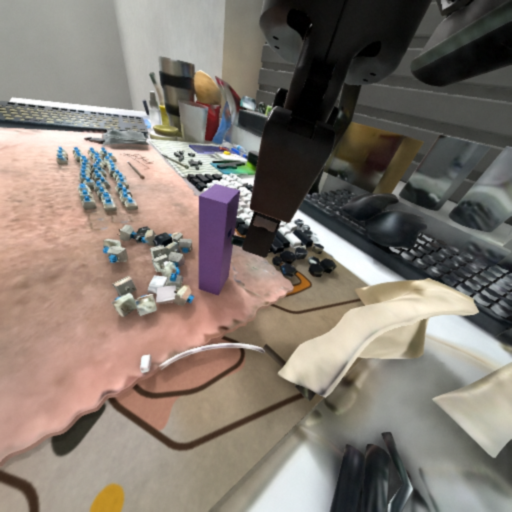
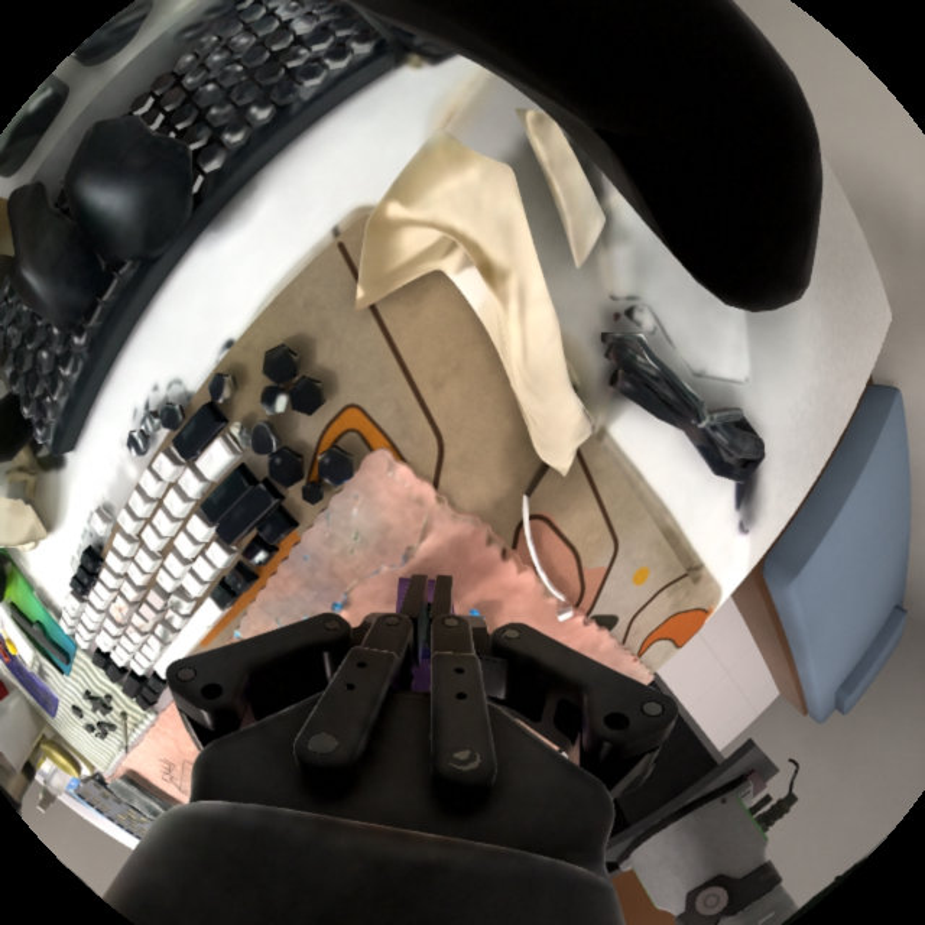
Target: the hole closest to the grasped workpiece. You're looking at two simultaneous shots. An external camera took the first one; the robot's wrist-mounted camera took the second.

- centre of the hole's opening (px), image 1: [229, 233]
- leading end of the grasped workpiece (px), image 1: [230, 238]
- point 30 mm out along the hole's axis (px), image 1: [263, 243]
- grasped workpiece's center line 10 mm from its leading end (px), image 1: [241, 241]
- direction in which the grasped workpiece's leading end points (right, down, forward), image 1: [-0.95, -0.31, 0.03]
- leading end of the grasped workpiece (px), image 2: [431, 644]
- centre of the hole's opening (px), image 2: [431, 653]
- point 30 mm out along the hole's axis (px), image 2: [436, 597]
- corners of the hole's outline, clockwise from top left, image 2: [420, 648], [441, 648], [443, 659], [420, 658]
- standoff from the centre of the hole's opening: 1.6 mm
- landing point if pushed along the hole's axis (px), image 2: [431, 647]
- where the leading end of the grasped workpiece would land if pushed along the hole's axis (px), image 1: [229, 237]
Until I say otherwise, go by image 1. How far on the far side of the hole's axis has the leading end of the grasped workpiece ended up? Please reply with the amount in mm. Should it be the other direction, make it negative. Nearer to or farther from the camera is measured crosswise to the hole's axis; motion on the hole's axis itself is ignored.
2.6
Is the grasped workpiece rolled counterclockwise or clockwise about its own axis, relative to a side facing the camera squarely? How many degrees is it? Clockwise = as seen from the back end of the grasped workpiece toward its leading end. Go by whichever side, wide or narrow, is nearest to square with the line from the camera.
Hard to tell from this view: somewhere between 14° counterclockwise and 62° counterclockwise. A closer look or another angle would help.
